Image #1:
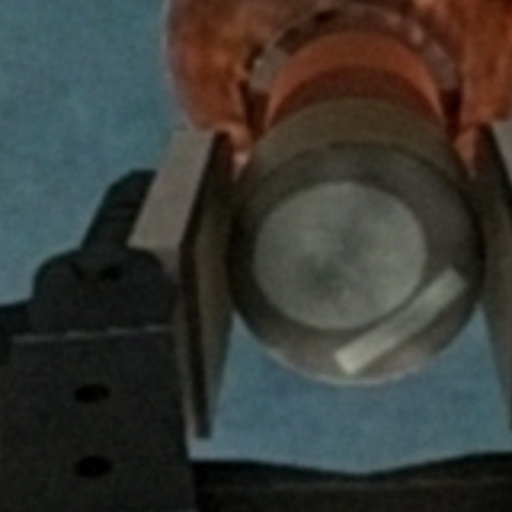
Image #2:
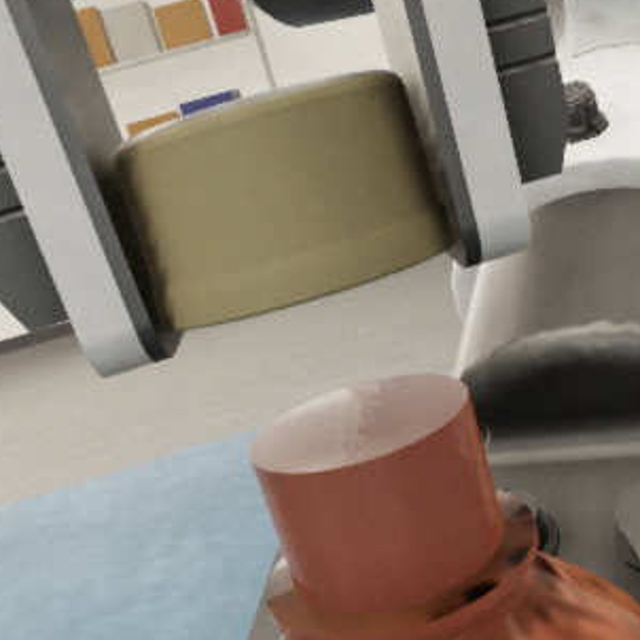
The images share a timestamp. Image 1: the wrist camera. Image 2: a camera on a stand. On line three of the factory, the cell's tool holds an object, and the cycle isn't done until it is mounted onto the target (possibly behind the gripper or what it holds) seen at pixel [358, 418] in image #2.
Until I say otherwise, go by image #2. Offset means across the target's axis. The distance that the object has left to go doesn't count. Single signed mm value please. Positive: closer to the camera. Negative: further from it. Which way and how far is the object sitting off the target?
2

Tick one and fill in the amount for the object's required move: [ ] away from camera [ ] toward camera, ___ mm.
Away from camera, 2 mm

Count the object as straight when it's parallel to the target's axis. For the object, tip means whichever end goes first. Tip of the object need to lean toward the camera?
No
